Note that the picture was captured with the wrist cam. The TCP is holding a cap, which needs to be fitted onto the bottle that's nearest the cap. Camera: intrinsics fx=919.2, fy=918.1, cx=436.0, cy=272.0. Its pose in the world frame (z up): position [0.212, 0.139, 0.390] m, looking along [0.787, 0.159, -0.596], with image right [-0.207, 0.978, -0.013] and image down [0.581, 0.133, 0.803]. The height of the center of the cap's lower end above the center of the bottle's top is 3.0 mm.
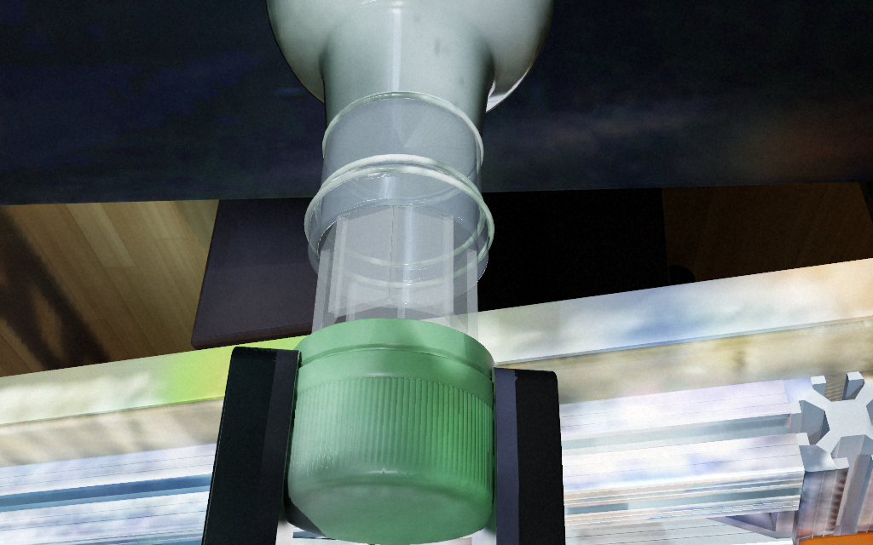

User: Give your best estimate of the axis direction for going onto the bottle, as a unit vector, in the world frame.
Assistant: [0.00, 0.00, -1.00]
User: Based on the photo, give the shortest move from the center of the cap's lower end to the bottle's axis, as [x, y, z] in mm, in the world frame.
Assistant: [-0.2, 0.0, 0.0]
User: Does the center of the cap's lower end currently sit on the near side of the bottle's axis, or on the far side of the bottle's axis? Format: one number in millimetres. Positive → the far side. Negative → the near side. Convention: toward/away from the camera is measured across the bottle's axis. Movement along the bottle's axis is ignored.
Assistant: 0.2
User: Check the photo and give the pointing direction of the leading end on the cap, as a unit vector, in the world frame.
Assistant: [-0.07, -0.01, -1.00]
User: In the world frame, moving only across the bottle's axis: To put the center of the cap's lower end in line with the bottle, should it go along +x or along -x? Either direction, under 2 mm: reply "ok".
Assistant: ok
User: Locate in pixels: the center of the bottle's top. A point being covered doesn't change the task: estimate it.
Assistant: (394, 345)
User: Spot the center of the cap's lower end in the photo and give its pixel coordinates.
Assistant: (393, 366)
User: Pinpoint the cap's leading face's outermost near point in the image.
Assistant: (395, 316)
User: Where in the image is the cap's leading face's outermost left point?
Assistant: (290, 362)
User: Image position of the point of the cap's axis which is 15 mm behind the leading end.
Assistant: (387, 485)
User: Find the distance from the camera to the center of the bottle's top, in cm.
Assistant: 11.5 cm
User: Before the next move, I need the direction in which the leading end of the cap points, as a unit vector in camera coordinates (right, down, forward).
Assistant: [0.01, -0.85, 0.53]
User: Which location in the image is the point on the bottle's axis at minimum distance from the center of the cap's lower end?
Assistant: (393, 365)
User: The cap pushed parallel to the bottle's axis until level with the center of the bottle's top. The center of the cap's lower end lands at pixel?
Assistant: (394, 346)
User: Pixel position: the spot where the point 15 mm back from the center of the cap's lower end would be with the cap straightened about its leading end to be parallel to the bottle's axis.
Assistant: (387, 481)
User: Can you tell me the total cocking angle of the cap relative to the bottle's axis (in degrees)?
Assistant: 4.4 degrees
